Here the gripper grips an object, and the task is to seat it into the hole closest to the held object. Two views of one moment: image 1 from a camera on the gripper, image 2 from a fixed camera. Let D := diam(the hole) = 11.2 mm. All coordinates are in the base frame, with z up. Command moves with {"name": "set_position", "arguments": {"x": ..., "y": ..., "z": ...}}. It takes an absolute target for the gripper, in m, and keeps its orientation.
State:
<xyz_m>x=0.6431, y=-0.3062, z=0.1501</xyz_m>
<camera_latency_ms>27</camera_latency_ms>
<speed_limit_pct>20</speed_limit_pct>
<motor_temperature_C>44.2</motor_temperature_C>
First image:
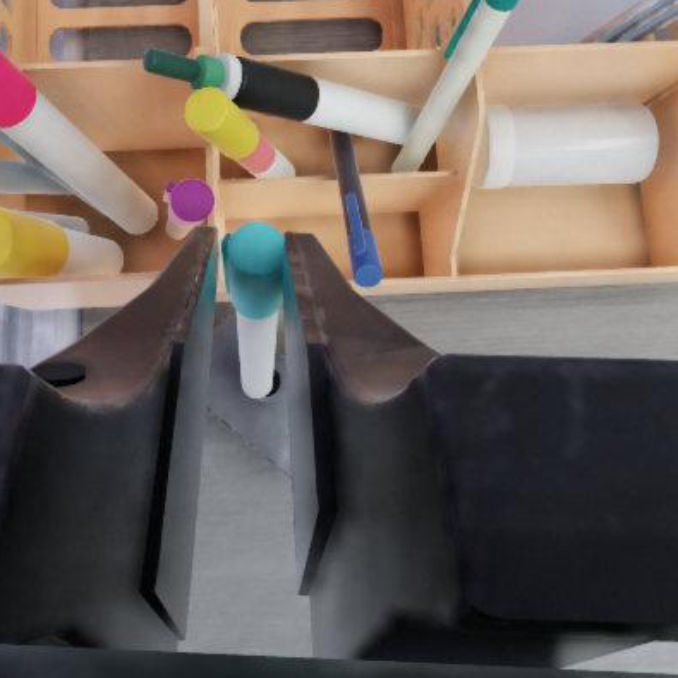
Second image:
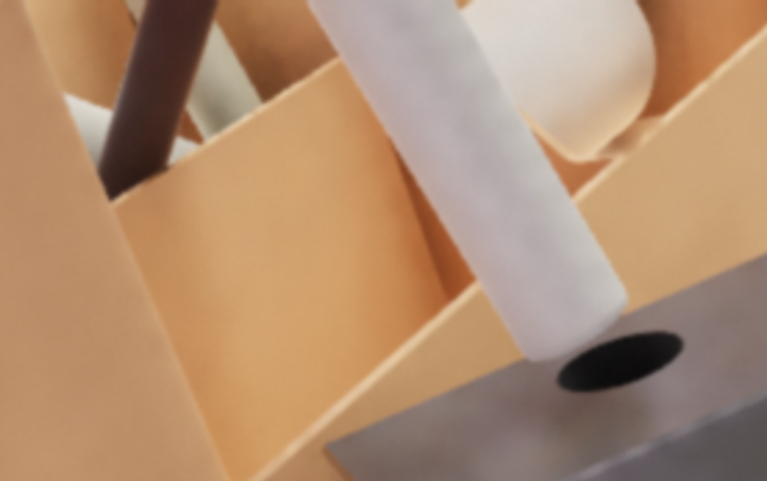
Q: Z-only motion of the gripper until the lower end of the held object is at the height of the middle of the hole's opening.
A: {"name": "set_position", "arguments": {"x": 0.6431, "y": -0.3062, "z": 0.1459}}
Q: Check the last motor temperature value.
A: 44.2 C
